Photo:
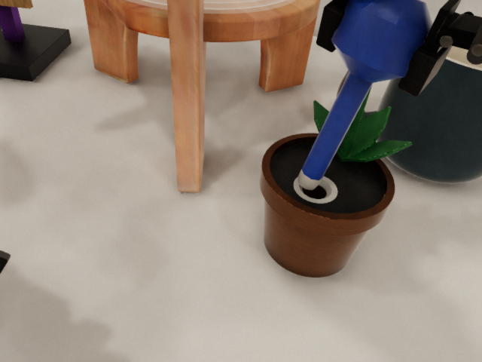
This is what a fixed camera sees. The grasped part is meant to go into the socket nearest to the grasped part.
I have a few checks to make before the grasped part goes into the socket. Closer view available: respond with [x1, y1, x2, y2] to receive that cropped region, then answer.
[240, 90, 350, 200]
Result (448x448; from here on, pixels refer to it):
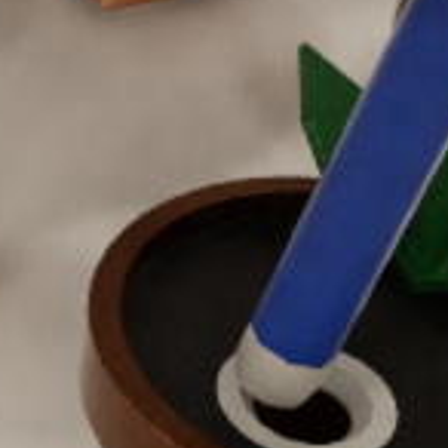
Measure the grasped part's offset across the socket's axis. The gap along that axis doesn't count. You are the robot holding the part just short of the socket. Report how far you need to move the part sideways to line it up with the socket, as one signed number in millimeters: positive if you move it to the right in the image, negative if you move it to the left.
+4.7 mm
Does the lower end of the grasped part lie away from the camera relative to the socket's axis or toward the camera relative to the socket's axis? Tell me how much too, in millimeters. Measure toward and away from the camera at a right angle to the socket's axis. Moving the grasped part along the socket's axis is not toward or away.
Toward, 3.1 mm
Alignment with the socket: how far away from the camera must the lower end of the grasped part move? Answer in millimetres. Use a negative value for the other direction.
3.1
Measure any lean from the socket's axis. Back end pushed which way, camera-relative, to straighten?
Toward the camera.
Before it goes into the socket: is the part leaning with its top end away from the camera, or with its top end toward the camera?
away
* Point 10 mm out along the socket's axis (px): (324, 335)
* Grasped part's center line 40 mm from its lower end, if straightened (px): (344, 99)
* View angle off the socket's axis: 50°
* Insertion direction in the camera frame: [-0.09, 0.75, 0.66]
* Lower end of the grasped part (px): (269, 386)
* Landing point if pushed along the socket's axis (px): (264, 404)
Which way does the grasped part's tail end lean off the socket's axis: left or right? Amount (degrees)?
Right, 10°
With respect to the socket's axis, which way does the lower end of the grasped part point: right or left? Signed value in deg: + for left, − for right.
10
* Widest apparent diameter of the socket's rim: 126 px
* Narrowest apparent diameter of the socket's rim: 80 px
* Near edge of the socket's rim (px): (296, 438)
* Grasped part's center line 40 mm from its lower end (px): (417, 95)
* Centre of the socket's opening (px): (306, 398)
